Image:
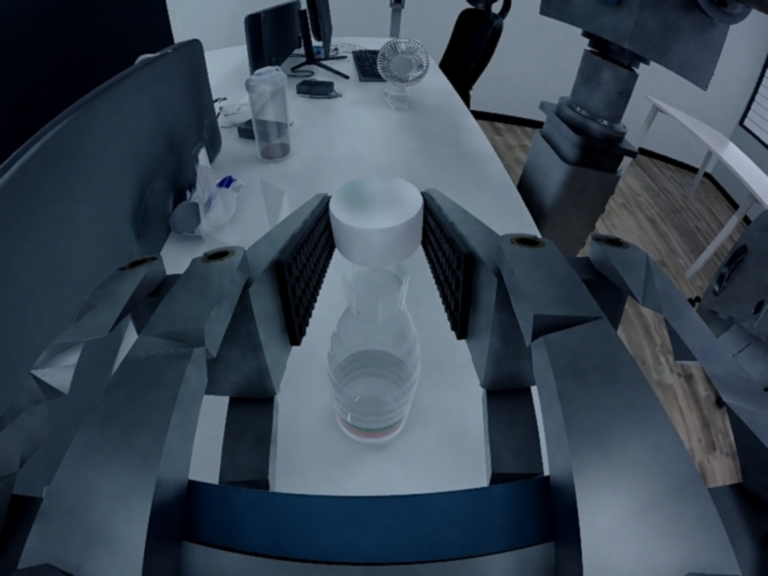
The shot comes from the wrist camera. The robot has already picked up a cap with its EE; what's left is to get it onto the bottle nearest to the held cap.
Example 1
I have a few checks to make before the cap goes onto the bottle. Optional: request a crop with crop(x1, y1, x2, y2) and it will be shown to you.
crop(250, 110, 450, 310)
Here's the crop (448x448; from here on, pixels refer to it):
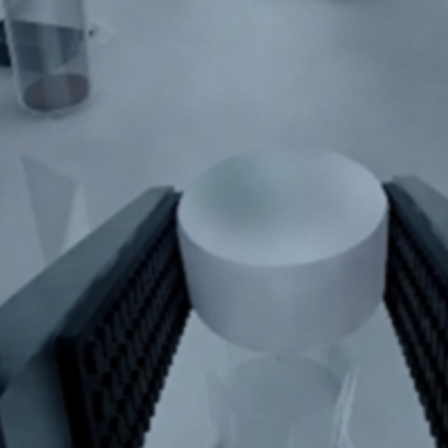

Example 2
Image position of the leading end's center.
(286, 288)

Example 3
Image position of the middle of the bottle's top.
(282, 367)

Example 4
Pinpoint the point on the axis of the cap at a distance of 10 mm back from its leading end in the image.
(284, 242)

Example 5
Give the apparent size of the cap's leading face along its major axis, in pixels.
192

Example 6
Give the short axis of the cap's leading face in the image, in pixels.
126

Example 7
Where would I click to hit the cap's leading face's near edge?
(283, 358)

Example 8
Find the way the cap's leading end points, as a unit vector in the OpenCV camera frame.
[0.03, 0.64, 0.76]

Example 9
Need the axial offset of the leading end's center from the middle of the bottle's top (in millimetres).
16.1

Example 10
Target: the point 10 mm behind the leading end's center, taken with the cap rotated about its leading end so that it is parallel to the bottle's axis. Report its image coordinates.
(289, 243)

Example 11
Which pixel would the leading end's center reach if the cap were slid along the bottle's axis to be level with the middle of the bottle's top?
(283, 351)

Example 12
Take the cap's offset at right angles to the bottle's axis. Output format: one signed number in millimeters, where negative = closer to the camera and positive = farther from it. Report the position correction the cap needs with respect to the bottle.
-4.0

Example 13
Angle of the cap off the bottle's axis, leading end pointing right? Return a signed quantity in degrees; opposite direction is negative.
5
